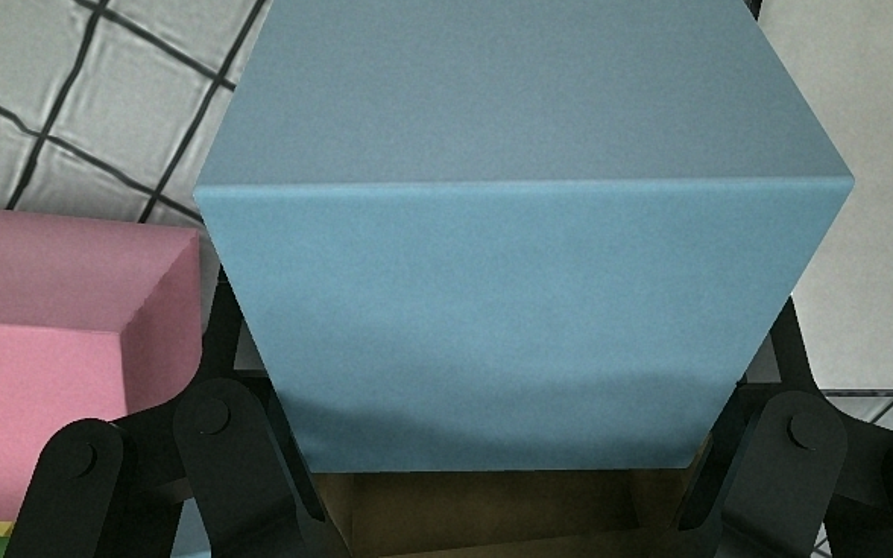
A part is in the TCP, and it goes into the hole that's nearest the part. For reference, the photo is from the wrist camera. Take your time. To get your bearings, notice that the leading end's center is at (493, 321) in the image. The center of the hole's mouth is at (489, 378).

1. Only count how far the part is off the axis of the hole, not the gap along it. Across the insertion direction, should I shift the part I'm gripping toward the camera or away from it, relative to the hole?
I should shift it toward the camera.

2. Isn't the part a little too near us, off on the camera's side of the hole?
No

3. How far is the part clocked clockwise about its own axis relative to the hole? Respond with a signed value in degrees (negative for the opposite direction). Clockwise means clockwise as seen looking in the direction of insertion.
6

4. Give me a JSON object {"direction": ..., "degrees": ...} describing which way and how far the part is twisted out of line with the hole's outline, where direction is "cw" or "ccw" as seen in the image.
{"direction": "cw", "degrees": 6}

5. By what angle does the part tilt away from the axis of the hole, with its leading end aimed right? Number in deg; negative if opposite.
1

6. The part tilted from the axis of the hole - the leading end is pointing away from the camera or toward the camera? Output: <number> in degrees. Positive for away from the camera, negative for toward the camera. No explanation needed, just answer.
-1

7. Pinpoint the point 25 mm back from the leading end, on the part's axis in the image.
(495, 243)

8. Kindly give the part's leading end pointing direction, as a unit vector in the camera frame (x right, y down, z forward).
[0.02, 0.68, 0.73]

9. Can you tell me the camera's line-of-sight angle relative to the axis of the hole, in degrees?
30 deg

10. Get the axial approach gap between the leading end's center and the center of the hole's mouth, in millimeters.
19.0 mm

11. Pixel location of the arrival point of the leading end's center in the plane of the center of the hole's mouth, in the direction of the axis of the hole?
(490, 366)
